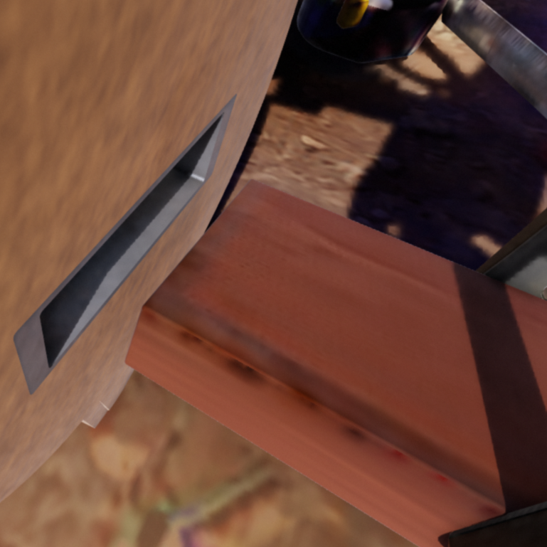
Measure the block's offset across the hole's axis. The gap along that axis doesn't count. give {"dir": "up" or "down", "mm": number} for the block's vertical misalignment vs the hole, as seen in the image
{"dir": "down", "mm": 1}

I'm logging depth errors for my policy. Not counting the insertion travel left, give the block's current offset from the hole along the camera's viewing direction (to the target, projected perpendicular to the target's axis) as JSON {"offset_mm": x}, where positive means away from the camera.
{"offset_mm": 22}
